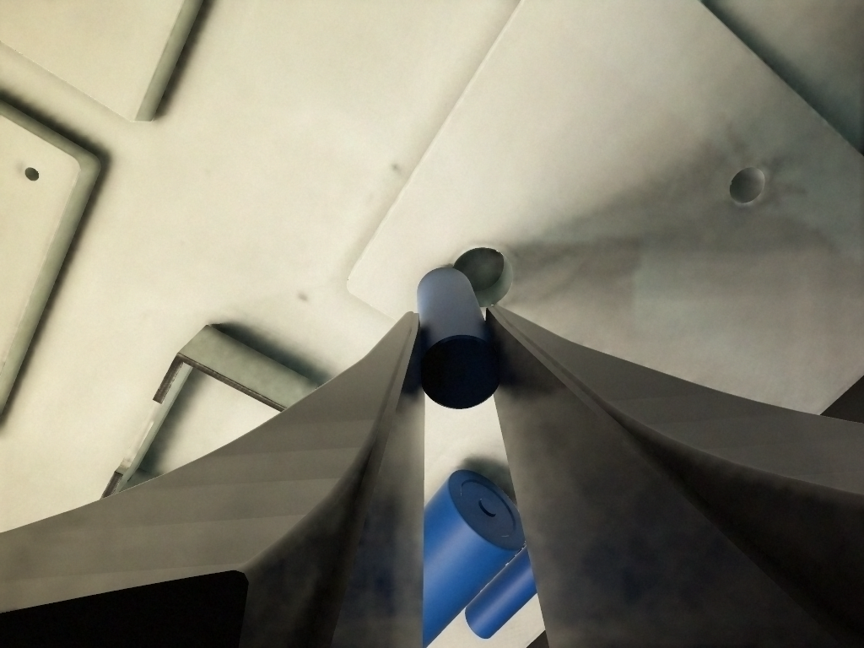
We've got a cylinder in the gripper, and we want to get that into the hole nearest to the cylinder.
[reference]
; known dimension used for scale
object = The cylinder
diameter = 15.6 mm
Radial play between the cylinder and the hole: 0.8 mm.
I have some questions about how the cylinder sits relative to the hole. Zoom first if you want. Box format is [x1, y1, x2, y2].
[320, 180, 560, 420]
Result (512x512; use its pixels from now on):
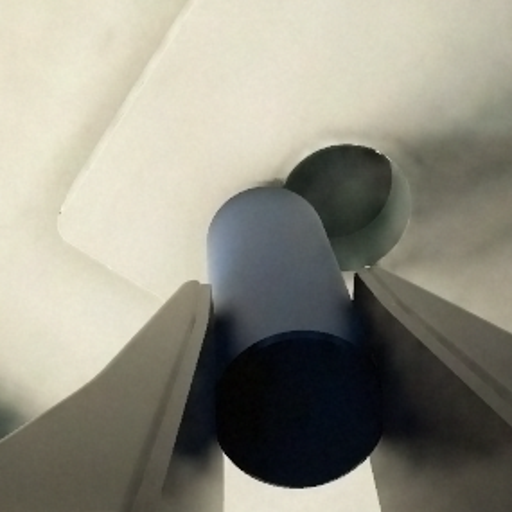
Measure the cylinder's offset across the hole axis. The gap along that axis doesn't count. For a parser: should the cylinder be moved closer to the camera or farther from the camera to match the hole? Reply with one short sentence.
It should be moved closer to the camera.
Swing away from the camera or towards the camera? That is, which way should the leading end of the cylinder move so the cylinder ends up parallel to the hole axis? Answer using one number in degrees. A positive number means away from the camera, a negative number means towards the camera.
-1
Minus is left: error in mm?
-11.1 mm
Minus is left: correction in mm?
11.1 mm
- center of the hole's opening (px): (344, 209)
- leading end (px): (265, 242)
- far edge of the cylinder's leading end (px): (282, 295)
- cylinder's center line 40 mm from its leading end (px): (291, 371)
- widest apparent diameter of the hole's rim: 133 px
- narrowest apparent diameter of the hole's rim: 124 px
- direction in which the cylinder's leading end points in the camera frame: [-0.04, -0.36, 0.93]
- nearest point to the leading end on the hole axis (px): (345, 211)
